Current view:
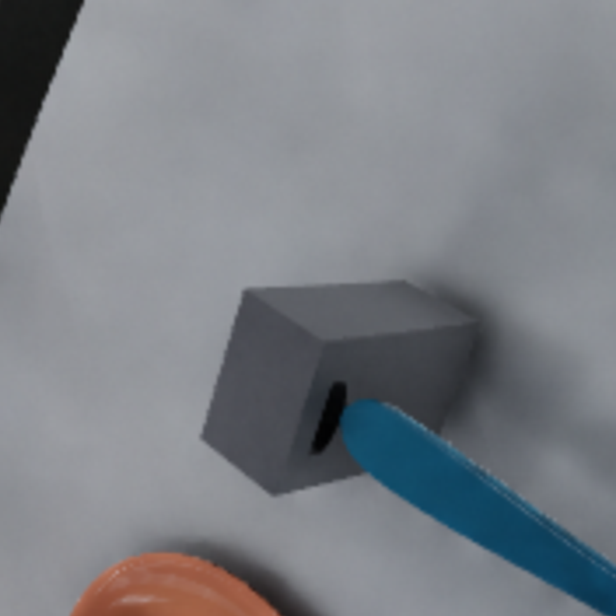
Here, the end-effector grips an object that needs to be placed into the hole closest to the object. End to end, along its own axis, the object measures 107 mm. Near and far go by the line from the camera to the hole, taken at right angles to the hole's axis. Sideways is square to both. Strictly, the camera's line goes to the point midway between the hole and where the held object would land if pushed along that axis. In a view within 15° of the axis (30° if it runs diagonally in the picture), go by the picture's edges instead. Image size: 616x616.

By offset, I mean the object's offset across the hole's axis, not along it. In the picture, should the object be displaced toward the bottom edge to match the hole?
Yes
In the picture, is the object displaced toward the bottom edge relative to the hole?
No
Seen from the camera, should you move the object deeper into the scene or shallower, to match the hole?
Deeper
